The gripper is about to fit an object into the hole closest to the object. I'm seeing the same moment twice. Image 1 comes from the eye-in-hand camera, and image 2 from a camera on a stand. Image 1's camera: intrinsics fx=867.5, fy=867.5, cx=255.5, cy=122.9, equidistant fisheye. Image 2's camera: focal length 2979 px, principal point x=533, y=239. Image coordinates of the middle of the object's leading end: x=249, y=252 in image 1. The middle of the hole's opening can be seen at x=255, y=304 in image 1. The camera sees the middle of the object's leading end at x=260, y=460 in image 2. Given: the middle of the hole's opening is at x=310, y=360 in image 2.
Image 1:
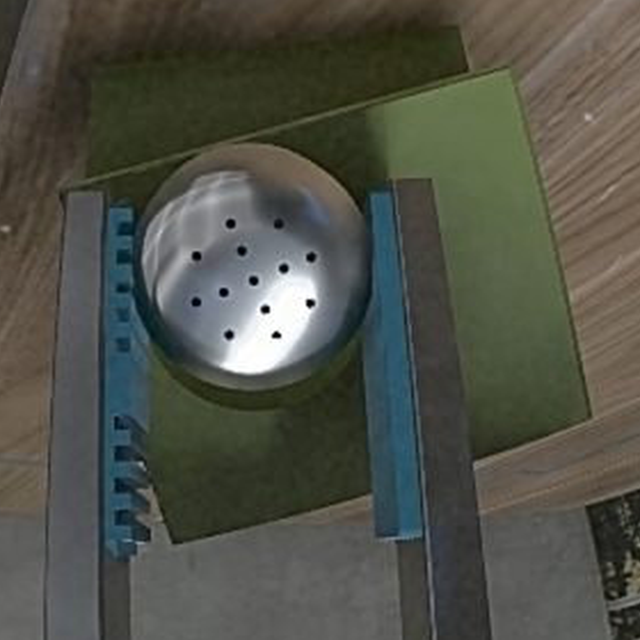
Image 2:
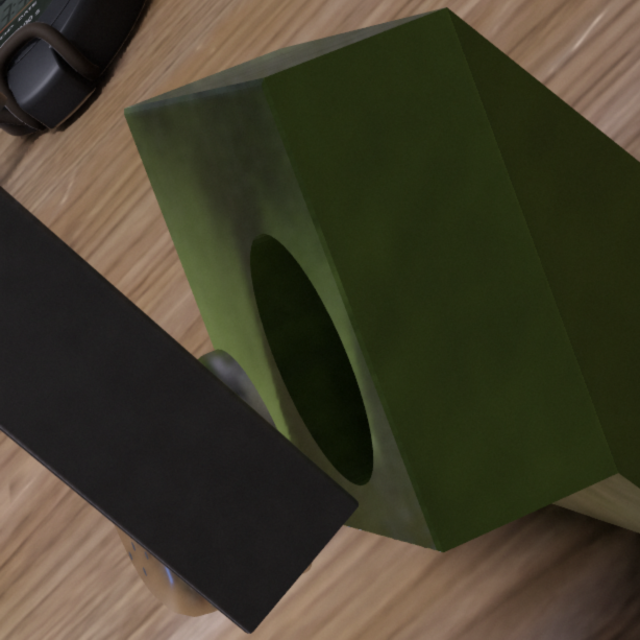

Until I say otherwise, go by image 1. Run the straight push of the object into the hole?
No. Move the object 10.7 mm toward the bottom of the picture. Then push it straight in.
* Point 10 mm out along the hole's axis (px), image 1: x=256, y=318
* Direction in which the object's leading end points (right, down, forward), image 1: [-0.03, -0.02, 1.00]
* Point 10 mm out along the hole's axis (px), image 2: x=246, y=387
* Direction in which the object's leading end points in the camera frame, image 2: [0.87, -0.35, 0.33]
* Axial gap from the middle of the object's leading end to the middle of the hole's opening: 11.4 mm
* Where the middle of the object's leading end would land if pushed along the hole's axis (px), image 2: x=333, y=429
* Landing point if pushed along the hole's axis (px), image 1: x=247, y=241

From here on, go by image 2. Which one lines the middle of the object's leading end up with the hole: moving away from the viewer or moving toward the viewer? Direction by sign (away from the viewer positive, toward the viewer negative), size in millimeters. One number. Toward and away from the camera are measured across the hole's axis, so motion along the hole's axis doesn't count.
-3.3

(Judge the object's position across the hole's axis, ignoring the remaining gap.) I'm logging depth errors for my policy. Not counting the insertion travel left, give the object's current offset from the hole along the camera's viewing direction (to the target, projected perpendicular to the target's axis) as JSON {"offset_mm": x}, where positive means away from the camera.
{"offset_mm": 3.3}
